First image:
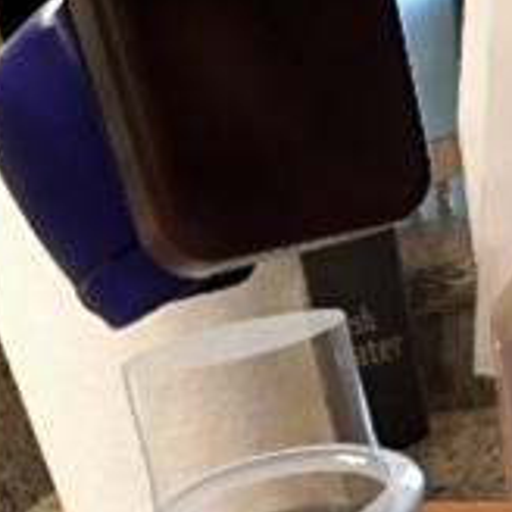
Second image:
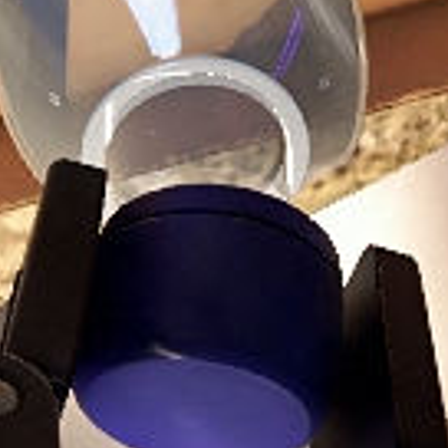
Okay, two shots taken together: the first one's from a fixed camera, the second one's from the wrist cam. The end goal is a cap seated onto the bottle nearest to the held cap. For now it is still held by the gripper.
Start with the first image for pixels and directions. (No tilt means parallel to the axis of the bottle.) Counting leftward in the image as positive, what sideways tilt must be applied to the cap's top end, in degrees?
-19°
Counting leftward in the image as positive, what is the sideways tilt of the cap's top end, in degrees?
19°
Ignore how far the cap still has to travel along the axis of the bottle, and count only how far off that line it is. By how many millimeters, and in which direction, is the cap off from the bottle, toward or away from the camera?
1.5 mm away from the camera
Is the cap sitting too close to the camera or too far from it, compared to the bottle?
Too far
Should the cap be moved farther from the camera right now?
No
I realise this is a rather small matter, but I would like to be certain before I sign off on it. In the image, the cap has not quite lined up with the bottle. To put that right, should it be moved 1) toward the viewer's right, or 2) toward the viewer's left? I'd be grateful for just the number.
2
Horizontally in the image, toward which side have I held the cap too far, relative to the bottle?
The right.
